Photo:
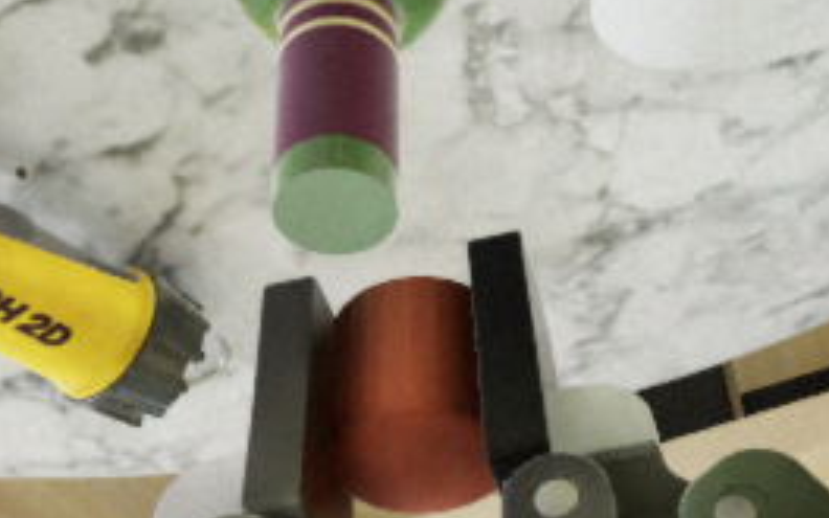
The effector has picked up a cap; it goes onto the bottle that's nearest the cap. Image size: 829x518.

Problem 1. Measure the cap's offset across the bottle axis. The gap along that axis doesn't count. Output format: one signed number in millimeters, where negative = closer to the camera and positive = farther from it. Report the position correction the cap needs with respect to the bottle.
11.8
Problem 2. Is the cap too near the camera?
Yes
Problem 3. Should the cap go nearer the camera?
No
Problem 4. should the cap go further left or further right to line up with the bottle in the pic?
further left
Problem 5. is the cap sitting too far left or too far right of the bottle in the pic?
too far right
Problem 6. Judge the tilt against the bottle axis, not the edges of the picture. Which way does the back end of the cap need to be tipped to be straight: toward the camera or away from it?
The back end needs to be tipped away from the camera.
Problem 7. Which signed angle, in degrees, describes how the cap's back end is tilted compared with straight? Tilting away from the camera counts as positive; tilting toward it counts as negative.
-3°
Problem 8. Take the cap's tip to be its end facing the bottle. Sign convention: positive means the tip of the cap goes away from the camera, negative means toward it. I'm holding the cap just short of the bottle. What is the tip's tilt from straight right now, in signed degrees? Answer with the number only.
3
